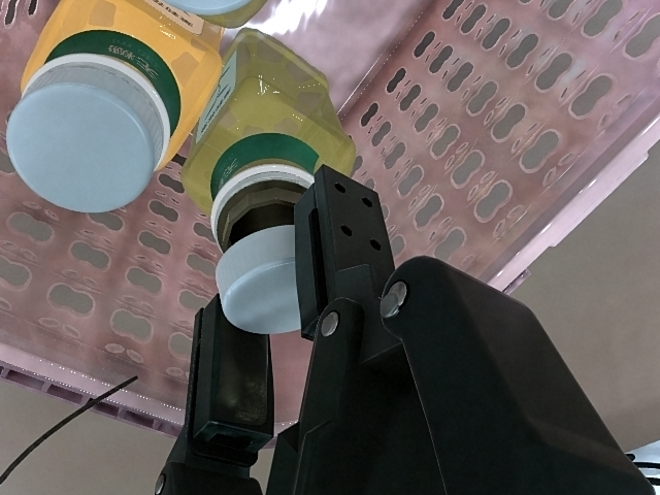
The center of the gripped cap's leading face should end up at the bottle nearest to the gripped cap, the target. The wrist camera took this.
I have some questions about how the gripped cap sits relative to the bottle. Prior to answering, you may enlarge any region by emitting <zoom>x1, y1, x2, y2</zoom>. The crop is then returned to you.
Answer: <zoom>170, 220, 380, 430</zoom>
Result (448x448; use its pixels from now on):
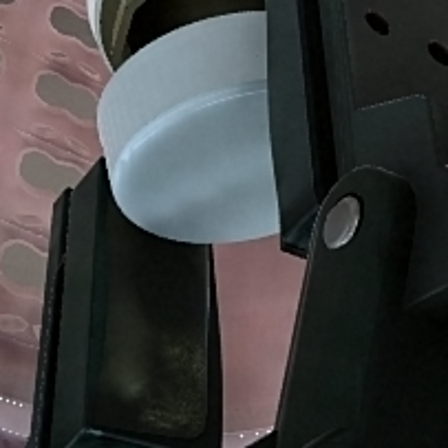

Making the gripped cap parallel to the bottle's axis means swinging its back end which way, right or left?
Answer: left

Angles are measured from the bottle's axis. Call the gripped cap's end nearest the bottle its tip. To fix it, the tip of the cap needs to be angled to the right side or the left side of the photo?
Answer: It needs to be angled to the right side.

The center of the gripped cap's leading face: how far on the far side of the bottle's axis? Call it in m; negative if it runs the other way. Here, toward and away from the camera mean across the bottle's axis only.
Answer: 0.0021

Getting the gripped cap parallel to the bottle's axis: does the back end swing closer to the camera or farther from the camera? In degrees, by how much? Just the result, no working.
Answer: closer, 18.5°

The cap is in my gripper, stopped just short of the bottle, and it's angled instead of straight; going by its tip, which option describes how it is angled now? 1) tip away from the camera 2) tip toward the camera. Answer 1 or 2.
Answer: 2
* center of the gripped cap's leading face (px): x=233, y=100
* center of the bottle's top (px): x=225, y=56
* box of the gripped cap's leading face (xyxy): [97, 9, 363, 178]
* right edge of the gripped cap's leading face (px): x=363, y=75
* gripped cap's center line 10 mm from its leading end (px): x=247, y=156
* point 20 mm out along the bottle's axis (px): x=232, y=135
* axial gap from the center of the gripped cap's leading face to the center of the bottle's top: 0.0088 m
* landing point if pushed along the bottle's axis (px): x=230, y=67
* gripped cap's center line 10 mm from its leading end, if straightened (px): x=237, y=141
